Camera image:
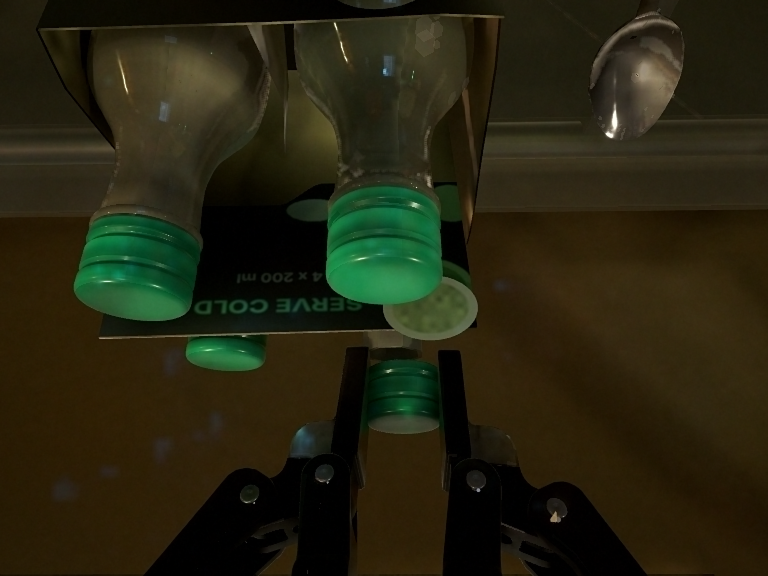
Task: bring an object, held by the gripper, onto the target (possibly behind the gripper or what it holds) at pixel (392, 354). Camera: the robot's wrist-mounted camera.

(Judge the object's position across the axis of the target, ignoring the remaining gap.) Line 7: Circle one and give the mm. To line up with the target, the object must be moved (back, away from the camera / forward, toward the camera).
Forward, toward the camera, 4.1 mm

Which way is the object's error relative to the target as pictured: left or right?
Right

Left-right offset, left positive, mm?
-3.4 mm

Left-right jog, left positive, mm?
3.4 mm

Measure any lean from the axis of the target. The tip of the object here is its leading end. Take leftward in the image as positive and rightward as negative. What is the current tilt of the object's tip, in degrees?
-2°

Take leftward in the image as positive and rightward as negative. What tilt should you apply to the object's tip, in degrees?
2°

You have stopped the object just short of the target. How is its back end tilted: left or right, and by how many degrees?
Left, 2°

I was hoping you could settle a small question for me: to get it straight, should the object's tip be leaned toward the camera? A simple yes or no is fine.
Yes

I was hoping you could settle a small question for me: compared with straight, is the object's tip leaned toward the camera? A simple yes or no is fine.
No
